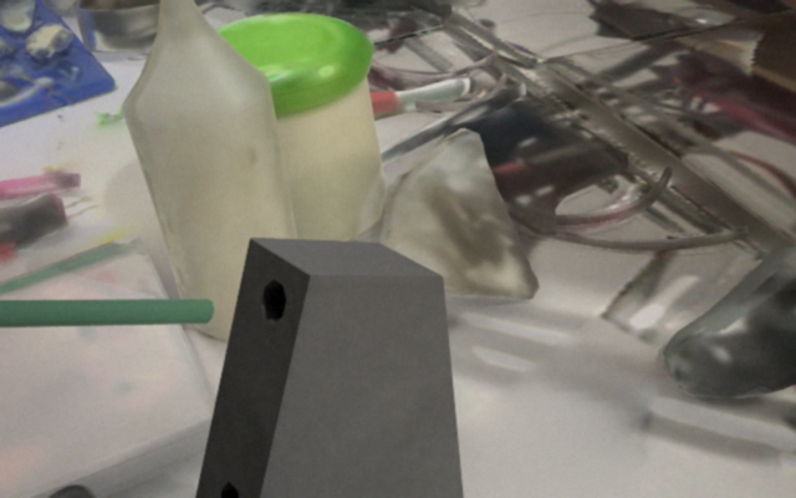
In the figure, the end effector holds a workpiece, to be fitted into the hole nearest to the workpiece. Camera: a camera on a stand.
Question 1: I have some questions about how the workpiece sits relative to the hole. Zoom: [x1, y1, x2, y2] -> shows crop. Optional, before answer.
[100, 220, 330, 450]
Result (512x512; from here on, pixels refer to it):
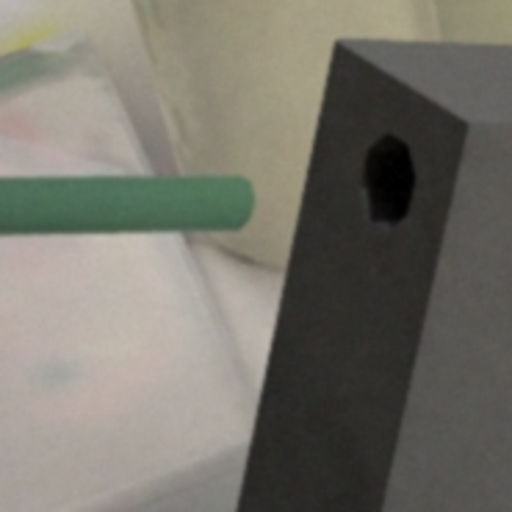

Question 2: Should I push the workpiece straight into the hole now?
Not yet. Swing the workpiece's back end 8° further from the camera, pivoting on its leading end. Move the workpiece 2 mm toward the top of the picture. Then guide it straight in.

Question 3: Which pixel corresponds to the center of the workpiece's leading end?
[240, 203]

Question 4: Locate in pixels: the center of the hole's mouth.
[387, 183]

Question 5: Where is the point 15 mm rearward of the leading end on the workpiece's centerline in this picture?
[109, 204]

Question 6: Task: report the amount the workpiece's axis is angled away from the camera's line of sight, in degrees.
52

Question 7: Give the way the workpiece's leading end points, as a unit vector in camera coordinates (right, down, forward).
[0.65, 0.04, 0.76]

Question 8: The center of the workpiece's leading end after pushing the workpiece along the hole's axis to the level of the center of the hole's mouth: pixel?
[386, 201]
